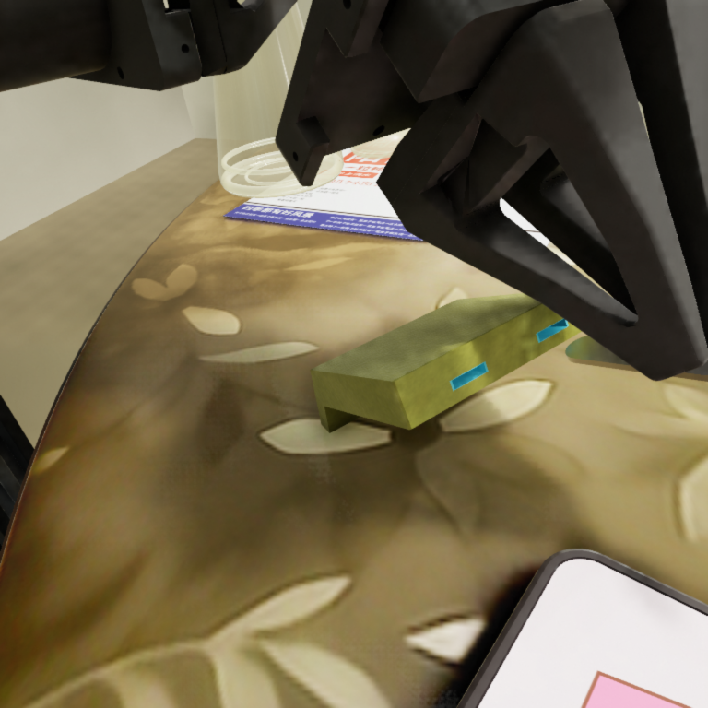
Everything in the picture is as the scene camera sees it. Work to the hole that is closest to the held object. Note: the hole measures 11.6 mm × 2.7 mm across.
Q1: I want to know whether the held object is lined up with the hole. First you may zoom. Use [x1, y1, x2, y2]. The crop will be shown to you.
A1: [500, 300, 620, 420]
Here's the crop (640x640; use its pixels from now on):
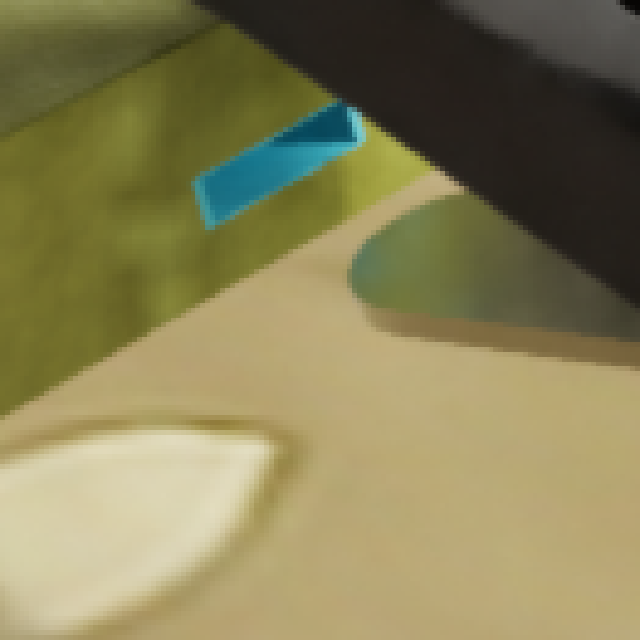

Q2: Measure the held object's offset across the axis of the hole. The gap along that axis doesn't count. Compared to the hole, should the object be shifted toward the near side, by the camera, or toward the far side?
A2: Toward the near side, 2 mm.

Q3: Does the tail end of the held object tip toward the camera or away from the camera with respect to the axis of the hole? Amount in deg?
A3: 2 degrees away

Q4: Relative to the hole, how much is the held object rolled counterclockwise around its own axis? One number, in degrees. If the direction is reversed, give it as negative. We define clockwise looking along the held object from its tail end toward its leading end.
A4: +14

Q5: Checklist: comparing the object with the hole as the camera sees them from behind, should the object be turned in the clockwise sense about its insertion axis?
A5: Yes

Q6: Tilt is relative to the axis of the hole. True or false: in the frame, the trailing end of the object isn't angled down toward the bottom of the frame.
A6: False

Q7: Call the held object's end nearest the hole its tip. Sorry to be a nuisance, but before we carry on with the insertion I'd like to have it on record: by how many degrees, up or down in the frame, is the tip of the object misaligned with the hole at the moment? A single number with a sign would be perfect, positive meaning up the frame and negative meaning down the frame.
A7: +4°
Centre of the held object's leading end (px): [373, 253]
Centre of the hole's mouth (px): [280, 160]
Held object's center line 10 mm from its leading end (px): [529, 269]
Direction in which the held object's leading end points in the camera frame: [-0.47, -0.10, 0.88]
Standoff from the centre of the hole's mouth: 5 mm
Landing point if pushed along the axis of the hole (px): [299, 251]
